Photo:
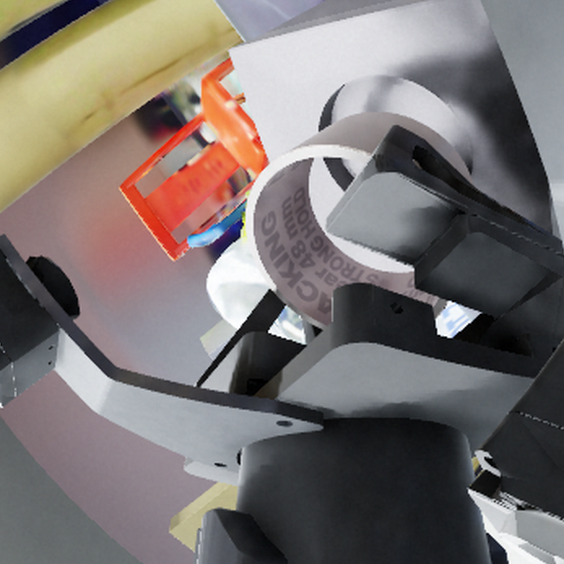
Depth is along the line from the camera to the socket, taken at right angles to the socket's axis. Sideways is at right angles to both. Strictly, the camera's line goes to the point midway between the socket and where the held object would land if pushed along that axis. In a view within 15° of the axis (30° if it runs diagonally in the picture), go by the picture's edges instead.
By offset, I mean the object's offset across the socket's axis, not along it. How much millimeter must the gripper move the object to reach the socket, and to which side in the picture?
11.3 mm to the left
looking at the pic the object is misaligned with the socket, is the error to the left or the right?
to the right
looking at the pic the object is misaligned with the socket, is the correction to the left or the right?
to the left
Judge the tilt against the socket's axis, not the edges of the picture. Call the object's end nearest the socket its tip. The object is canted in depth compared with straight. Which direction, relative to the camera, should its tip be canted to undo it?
Toward the camera
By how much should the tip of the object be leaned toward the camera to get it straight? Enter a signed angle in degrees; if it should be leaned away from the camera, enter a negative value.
11°
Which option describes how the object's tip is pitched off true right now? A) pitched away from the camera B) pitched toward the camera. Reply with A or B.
A
